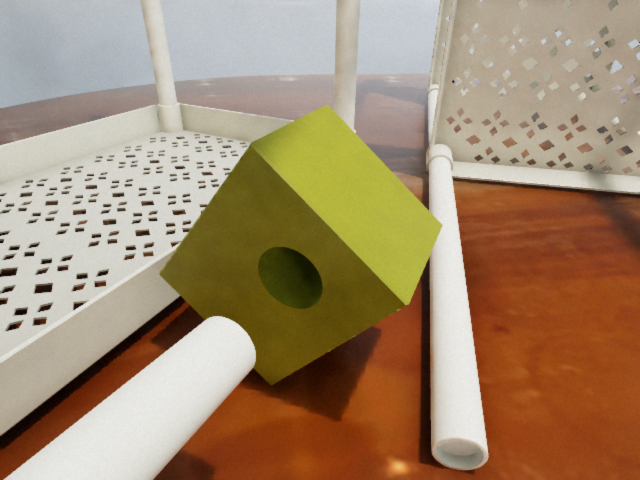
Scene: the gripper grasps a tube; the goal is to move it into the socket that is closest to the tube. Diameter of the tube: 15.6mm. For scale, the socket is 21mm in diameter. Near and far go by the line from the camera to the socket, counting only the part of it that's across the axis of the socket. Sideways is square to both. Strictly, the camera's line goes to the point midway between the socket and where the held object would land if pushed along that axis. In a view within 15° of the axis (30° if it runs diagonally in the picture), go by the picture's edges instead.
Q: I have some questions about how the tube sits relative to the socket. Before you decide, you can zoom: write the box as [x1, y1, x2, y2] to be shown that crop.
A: [10, 100, 390, 480]
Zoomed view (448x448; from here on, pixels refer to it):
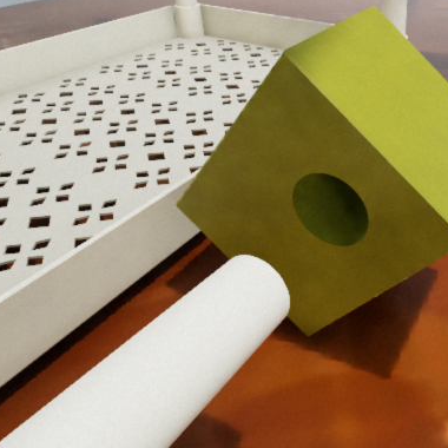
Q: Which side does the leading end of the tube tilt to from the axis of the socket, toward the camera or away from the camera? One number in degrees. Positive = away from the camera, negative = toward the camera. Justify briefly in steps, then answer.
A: If it were straight, the tube would be seen about 58° from end-on
It's seen about 51° from end-on
Its rear end leans 58 - 51 = 7° toward the camera, so its leading end points away from the camera
Final answer: 7
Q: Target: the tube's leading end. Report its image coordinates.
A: (256, 289)
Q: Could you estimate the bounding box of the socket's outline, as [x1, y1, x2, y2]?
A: [292, 172, 368, 245]
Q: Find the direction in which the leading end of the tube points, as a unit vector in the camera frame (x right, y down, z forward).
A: [0.40, -0.34, 0.85]
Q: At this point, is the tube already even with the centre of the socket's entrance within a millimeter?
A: no
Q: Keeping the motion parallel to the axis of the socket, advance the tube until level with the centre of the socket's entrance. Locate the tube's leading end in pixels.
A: (327, 210)
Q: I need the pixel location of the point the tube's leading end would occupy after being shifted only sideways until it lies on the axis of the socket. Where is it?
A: (258, 290)
